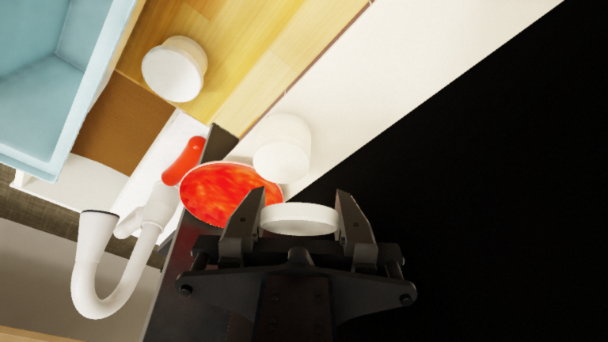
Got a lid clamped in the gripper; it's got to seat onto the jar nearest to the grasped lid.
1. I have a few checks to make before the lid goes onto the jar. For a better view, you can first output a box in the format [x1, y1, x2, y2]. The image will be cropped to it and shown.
[190, 80, 380, 270]
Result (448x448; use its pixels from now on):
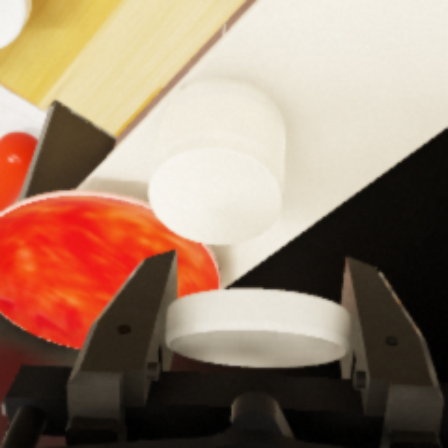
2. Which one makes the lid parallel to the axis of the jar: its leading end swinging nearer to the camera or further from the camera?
further
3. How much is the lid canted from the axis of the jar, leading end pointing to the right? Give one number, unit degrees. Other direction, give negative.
-1.4
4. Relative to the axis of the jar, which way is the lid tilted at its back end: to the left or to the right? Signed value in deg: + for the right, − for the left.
1.4
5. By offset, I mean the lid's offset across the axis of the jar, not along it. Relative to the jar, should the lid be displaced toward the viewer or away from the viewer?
Away from the viewer
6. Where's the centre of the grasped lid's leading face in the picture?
(259, 315)
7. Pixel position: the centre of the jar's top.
(215, 200)
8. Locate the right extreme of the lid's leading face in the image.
(349, 319)
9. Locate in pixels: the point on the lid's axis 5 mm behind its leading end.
(258, 335)
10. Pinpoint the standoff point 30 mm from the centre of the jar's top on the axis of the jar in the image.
(205, 280)
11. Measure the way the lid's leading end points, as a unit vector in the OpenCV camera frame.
[0.04, -0.92, 0.39]
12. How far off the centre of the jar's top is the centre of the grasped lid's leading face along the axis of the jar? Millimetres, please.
42 mm
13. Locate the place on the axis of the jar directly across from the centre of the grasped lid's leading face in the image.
(201, 319)
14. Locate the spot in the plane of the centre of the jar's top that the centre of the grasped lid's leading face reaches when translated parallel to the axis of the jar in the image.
(264, 196)
